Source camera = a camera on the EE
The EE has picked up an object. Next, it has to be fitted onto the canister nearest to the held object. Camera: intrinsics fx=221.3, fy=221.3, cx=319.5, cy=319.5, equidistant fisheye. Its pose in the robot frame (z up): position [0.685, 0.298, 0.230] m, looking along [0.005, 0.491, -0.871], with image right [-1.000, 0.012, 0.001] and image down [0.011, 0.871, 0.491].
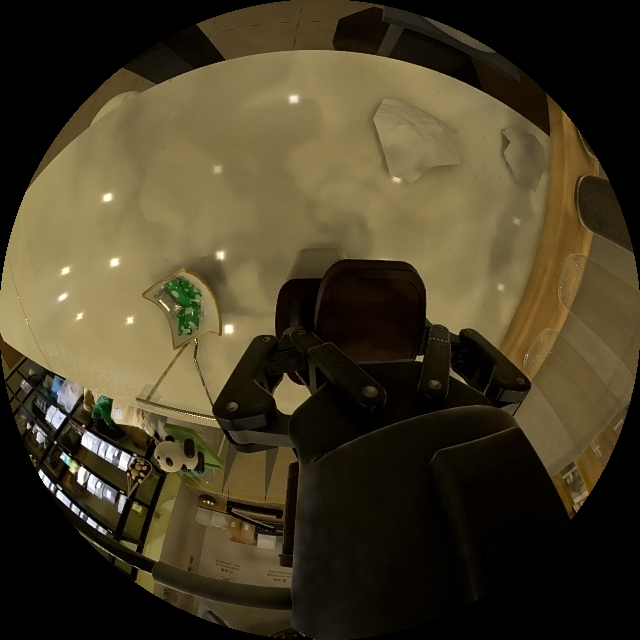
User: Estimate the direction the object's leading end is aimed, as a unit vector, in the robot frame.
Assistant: [-0.01, 0.00, -1.00]

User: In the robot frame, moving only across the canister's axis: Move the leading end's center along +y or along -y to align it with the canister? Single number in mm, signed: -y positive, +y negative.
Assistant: -11.3

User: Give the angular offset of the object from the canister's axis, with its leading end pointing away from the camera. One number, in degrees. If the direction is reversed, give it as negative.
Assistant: 0.0

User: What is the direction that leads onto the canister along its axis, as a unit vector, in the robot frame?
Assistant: [0.00, 0.00, -1.00]

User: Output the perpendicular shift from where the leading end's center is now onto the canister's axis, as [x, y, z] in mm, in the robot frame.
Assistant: [30.6, 11.3, 0.0]

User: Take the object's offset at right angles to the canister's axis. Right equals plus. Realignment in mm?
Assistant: -32.2 mm

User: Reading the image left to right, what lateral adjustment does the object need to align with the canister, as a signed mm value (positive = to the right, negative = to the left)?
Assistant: -32.2 mm

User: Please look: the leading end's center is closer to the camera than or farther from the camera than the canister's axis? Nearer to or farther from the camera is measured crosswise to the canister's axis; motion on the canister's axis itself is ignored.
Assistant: closer

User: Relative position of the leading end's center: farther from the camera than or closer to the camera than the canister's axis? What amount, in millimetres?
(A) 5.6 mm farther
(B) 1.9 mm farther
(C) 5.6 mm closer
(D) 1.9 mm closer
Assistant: C

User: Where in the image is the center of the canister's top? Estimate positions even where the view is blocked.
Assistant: (321, 340)

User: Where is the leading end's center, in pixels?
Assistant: (368, 333)

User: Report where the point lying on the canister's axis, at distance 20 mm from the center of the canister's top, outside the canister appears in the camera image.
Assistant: (321, 358)

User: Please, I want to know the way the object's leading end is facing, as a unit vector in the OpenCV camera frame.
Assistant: [0.01, -0.49, 0.87]

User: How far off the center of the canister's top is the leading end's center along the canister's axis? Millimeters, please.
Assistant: 8.9 mm

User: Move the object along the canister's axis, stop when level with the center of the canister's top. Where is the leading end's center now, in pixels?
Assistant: (365, 326)
